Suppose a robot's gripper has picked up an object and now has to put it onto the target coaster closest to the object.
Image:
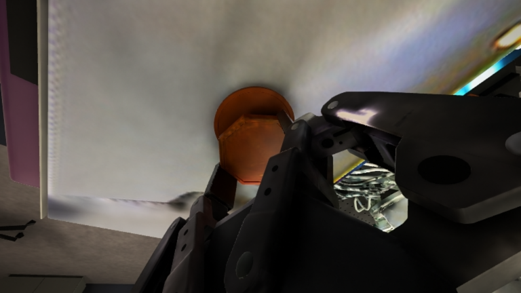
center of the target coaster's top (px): (255, 128)
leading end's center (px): (258, 151)
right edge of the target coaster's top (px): (295, 123)
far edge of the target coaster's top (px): (259, 159)
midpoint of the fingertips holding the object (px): (255, 145)
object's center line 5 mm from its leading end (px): (258, 154)
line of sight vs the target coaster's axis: 29.4°
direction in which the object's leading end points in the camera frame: [-0.08, -0.50, 0.86]
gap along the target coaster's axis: 8.3 mm
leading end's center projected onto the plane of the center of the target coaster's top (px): (257, 145)
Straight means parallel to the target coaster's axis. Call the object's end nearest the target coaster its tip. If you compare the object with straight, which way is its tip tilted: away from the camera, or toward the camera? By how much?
Away from the camera, 5.4 degrees
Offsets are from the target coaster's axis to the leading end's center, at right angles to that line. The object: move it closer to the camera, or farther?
Closer
